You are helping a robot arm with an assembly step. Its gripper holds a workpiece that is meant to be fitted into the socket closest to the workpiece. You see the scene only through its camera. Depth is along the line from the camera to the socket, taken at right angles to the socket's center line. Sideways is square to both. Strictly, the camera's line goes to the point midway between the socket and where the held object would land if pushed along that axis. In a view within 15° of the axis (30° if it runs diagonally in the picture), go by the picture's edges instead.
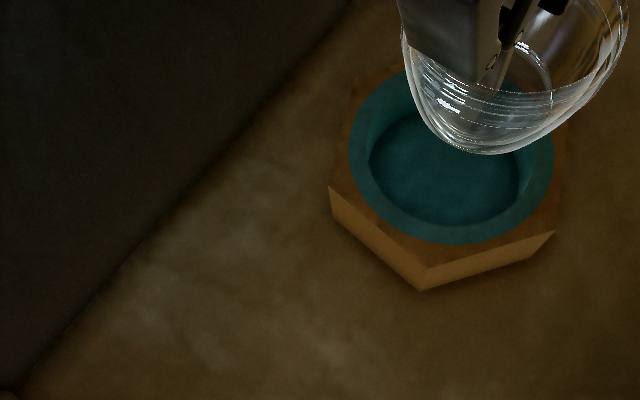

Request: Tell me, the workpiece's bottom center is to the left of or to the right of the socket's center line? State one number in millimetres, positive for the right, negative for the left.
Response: 8

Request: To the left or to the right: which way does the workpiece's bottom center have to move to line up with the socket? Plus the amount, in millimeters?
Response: 8 mm left

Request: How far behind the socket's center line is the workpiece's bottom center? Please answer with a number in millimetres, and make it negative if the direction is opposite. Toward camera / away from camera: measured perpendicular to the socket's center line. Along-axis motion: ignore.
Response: 25

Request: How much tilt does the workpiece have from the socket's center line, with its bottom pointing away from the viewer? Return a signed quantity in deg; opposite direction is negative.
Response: -2

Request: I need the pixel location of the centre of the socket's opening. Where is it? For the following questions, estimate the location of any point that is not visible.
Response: (449, 147)

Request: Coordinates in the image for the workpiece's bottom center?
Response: (482, 96)

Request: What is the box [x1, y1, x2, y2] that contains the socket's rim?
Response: [366, 76, 534, 225]

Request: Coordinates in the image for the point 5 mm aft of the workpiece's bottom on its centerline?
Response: (484, 90)

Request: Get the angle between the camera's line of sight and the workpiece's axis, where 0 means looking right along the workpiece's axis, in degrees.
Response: 34

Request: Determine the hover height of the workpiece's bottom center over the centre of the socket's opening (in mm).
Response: 12

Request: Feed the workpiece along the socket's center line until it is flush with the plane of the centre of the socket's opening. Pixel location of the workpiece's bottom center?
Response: (478, 108)
